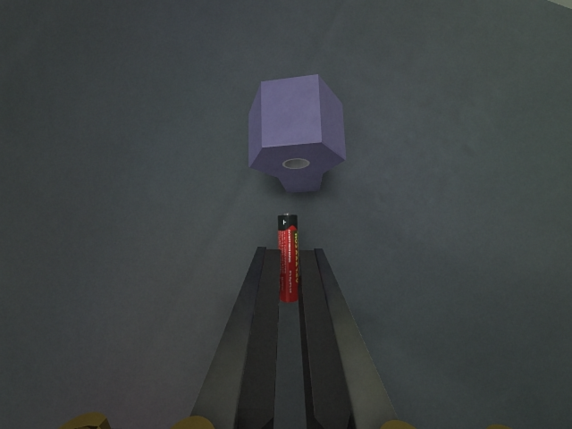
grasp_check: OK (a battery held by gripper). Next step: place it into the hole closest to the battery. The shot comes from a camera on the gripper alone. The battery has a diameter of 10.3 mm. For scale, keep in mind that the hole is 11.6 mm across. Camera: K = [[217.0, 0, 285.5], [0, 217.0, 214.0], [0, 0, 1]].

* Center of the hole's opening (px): [296, 163]
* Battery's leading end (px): [287, 213]
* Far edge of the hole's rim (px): [295, 168]
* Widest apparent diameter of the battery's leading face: 20 px
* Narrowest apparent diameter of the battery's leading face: 0 px
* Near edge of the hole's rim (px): [296, 159]
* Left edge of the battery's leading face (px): [277, 213]
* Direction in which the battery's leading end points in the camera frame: [-0.02, -1.00, -0.02]
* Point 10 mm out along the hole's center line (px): [296, 183]
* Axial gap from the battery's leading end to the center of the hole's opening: 24 mm
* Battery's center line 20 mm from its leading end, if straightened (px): [288, 252]
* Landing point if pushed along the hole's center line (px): [286, 168]
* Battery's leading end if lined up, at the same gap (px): [297, 210]
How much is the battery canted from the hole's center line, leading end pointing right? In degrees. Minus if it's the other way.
0.6
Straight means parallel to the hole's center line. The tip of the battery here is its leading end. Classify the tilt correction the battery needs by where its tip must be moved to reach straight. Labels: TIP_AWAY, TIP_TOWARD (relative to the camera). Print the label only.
TIP_AWAY
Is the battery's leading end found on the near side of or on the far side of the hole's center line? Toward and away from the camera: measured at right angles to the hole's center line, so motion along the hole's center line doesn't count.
Far side
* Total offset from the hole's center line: 8 mm
